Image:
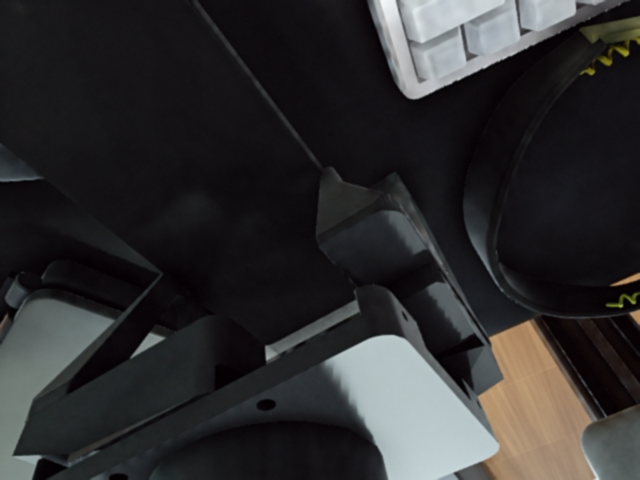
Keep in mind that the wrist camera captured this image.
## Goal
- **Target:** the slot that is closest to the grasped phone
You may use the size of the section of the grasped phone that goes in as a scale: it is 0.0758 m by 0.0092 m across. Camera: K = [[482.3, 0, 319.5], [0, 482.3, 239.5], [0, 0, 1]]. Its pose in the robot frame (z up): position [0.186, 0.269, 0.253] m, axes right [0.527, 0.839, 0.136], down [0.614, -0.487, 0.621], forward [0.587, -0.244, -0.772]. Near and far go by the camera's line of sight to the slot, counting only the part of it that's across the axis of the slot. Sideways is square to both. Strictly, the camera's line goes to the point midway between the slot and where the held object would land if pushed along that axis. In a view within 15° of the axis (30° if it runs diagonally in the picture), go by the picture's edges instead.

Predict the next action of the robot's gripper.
It's lined up and straight, so guide it straight in.

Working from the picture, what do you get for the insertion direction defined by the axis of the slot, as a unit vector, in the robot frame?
[1.00, 0.00, 0.00]

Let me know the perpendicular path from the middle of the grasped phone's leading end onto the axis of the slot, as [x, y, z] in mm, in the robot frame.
[0.0, 0.9, 1.4]

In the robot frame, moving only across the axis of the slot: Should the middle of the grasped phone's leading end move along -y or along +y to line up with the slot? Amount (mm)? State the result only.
0.9 mm +y

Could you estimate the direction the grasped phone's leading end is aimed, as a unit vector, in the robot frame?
[1.00, 0.00, 0.01]
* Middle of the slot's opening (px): x=331, y=313
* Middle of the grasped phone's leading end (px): x=326, y=308
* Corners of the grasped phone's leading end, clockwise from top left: x=266, y=333, x=387, y=267, x=392, y=281, x=266, y=348
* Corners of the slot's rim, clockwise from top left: x=260, y=339, x=404, y=261, x=413, y=283, x=261, y=363
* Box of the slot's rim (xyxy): [260, 261, 413, 363]
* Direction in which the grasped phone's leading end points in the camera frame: [0.53, 0.62, 0.58]
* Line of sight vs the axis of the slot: 47°
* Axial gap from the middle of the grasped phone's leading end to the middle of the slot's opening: 2.9 mm
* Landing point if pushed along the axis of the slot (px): x=329, y=312
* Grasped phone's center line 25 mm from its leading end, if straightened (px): x=296, y=278
